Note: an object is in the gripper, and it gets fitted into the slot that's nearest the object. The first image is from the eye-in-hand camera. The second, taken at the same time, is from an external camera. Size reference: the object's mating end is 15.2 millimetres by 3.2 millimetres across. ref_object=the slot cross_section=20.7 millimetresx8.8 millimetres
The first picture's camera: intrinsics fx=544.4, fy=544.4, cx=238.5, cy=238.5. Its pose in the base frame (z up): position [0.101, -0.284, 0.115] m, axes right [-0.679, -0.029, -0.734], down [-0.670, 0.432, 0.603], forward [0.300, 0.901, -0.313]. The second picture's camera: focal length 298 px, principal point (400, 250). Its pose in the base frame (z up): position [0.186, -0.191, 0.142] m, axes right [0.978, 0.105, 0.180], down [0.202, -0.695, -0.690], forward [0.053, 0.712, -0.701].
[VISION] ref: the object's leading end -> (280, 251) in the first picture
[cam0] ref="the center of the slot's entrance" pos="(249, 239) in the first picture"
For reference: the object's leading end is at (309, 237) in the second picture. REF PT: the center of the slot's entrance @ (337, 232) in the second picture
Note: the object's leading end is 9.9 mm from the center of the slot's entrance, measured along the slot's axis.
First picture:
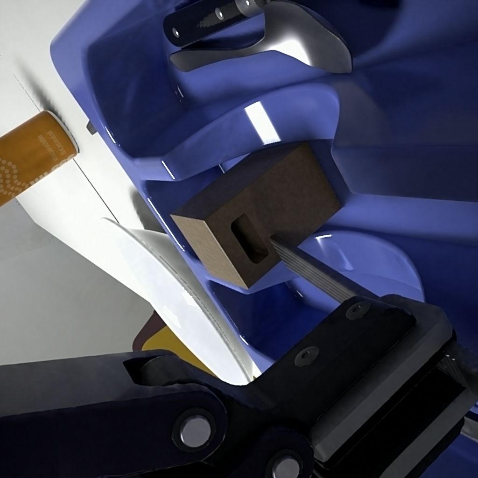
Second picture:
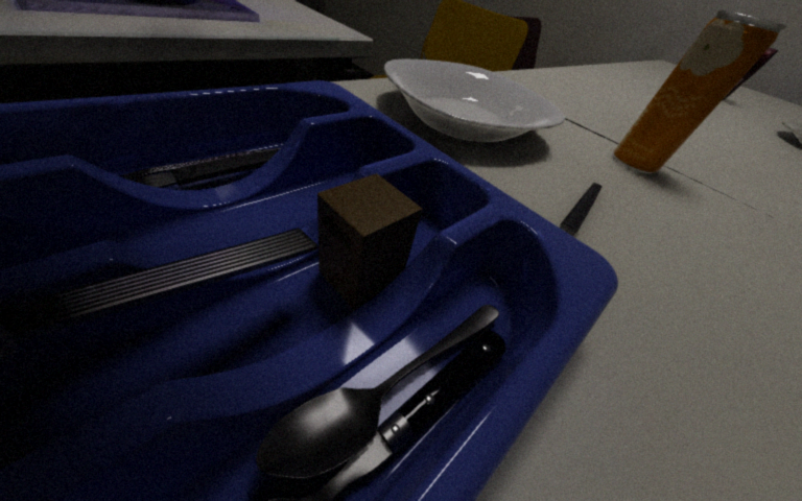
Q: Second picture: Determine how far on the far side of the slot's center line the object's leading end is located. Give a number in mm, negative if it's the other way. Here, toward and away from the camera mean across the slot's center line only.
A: 8

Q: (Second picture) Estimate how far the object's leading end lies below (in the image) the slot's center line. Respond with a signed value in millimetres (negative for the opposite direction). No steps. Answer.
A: -3

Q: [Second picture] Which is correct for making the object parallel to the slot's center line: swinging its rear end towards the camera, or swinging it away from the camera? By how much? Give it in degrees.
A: Away, 13 degrees

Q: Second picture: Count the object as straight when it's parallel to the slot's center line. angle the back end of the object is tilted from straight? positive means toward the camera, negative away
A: +13°
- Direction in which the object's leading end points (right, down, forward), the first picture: [-0.24, -0.18, 0.96]
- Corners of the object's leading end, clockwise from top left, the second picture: (300, 226), (320, 244), (319, 249), (299, 231)
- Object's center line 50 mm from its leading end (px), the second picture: (187, 273)
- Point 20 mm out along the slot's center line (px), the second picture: (297, 249)
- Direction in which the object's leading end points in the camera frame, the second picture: [0.60, -0.28, 0.75]
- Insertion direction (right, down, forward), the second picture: [0.71, -0.40, 0.58]
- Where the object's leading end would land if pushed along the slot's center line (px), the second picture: (327, 230)
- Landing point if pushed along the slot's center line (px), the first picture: (267, 248)
